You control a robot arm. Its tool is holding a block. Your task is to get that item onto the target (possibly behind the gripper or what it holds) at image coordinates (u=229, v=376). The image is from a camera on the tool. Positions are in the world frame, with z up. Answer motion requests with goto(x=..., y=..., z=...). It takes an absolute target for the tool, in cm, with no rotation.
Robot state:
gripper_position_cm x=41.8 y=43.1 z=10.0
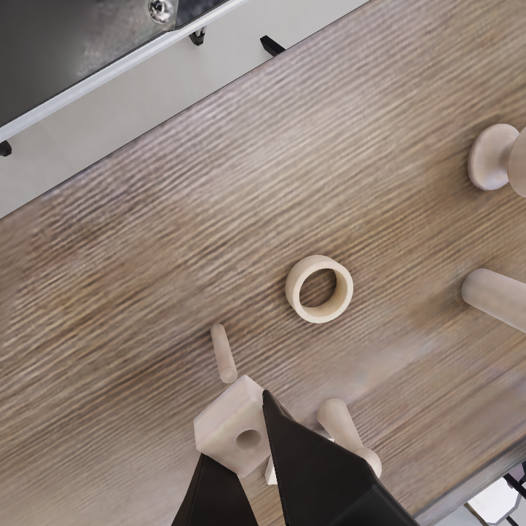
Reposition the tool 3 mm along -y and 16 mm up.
goto(x=41.8, y=42.8, z=11.6)
